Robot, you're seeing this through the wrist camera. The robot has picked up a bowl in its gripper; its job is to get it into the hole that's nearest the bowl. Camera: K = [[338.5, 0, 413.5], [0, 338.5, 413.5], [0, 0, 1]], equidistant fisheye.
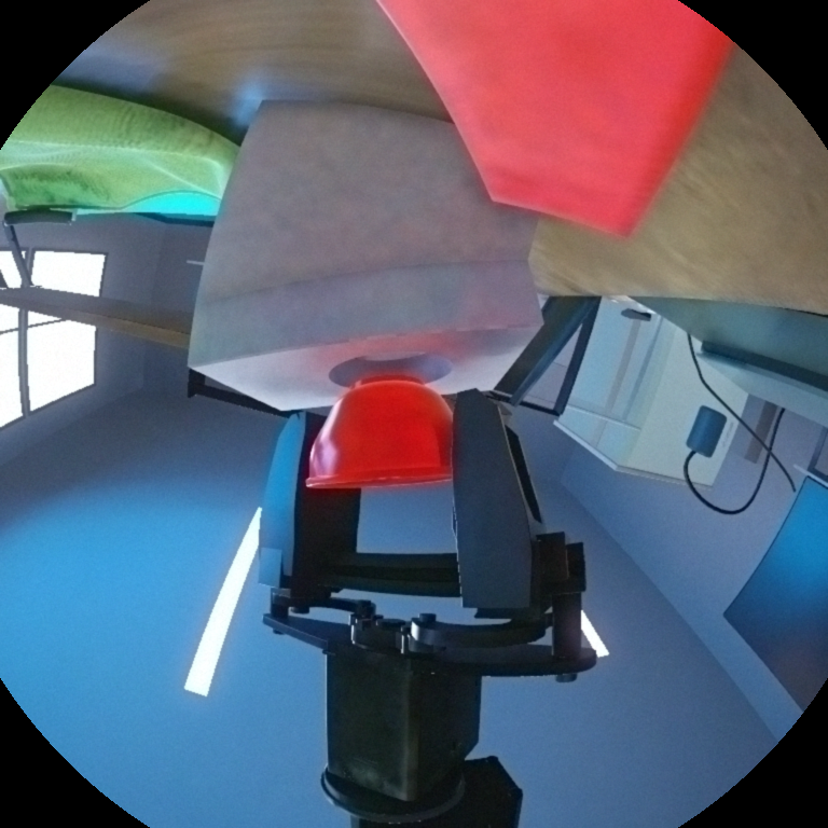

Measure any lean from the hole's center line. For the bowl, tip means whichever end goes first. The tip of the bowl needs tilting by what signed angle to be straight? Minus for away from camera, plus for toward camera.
+4°
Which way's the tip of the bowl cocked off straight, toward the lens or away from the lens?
Away
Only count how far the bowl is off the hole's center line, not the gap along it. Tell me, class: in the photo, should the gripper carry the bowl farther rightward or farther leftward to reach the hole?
It should carry it farther rightward.
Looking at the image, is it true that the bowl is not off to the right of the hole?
Yes
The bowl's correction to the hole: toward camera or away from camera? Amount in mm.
Away from camera, 6.8 mm.
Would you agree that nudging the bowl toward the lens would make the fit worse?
Yes
